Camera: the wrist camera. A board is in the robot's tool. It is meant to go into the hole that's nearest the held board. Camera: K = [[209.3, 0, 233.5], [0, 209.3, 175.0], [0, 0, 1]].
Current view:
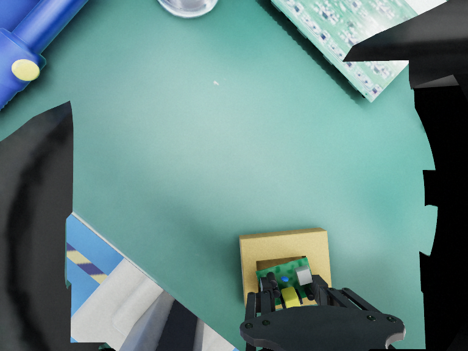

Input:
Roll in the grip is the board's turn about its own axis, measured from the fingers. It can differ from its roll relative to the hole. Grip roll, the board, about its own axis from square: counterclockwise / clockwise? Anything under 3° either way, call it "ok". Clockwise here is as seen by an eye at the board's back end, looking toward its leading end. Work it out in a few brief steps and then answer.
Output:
Across its leading end, its midline runs from [260, 289] to [311, 275]
Square in the fingers, that would run from [259, 283] to [312, 281]
So it's rolled about 13° counterclockwise
Answer: counterclockwise

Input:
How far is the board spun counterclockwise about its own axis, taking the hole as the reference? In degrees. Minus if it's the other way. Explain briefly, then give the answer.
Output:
Across its leading end, its midline runs from [260, 289] to [311, 275]
Matched to the hole, that would run from [259, 284] to [312, 280]
So it's rolled about 12° counterclockwise
Answer: 12

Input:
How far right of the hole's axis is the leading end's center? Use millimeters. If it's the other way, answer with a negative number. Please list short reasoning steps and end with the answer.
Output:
Leading end at [286, 282], hole at [282, 277]
Gap along the axis ≈ 9.4 mm
Pushed straight in, it lands at [283, 277]
Its miss has a component of 0.4 px right
Scale that way ≈ 1.03 px/mm
Offset = 0.4 / 1.03 = 0.4 mm
Answer: 0.4

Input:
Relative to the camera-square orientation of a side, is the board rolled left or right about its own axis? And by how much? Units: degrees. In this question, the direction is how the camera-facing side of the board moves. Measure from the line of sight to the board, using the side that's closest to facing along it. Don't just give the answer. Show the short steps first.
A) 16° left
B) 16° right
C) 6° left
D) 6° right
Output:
Across its leading end, its midline runs from [260, 289] to [311, 275]
Square to the camera, that would run from [261, 291] to [311, 272]
So it's rolled about 6° right
Answer: D
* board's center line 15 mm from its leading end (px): [290, 292]
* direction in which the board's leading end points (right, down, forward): [0.01, -0.08, 1.00]
